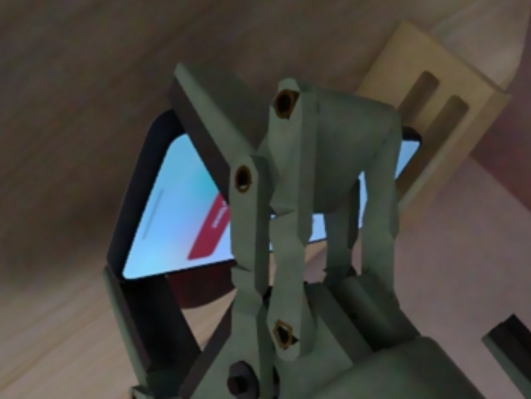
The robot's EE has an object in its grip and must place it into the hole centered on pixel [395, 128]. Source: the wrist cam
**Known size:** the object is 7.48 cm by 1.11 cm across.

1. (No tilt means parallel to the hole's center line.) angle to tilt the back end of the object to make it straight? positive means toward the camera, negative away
-2°
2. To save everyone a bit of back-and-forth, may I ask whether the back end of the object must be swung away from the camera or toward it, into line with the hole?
Away
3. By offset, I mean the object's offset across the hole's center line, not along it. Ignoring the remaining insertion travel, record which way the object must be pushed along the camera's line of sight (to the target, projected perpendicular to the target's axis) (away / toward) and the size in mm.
Toward, 5.3 mm
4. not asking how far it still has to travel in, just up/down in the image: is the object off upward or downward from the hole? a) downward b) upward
a
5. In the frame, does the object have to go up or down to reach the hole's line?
It has to go up in the frame.
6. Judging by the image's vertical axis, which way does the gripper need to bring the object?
Up
